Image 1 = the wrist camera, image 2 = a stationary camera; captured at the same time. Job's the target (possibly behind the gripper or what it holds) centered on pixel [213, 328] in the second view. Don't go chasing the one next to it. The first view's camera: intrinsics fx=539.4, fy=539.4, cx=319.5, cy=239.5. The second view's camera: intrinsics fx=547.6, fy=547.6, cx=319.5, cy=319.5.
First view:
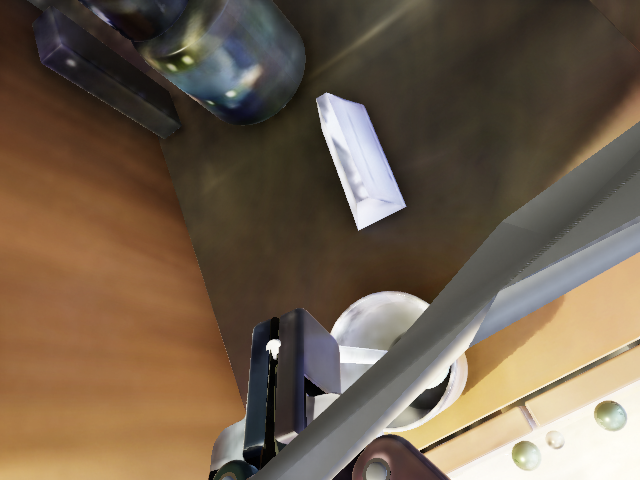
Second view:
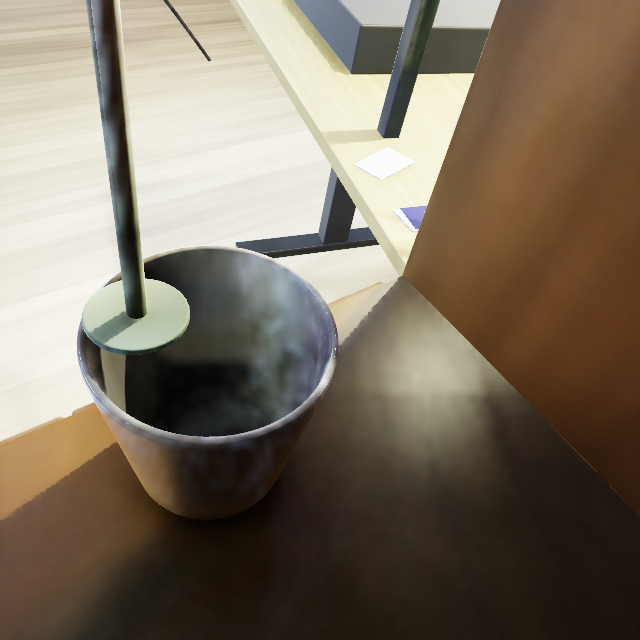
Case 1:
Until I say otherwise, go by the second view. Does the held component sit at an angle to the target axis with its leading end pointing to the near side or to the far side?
near side
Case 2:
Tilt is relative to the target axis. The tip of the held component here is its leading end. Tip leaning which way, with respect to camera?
Toward the camera.
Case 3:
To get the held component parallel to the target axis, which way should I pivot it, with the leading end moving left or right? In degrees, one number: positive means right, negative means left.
0
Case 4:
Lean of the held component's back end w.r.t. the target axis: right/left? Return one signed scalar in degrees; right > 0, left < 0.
0
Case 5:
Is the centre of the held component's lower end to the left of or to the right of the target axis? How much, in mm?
left, 18.9 mm
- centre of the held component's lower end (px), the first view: (422, 360)
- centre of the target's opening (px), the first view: (386, 358)
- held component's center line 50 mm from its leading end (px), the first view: (386, 357)
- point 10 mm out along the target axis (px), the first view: (379, 357)
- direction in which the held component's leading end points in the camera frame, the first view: [0.45, 0.21, 0.87]
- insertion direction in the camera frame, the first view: [0.45, 0.27, 0.85]
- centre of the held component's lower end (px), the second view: (137, 317)
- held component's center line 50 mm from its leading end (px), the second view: (116, 133)
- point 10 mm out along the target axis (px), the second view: (214, 303)
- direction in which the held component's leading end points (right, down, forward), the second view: [-0.15, 0.70, 0.70]
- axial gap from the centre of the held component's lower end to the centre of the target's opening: 3.4 mm
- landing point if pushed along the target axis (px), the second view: (138, 325)
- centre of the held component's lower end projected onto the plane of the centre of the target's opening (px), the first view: (424, 360)
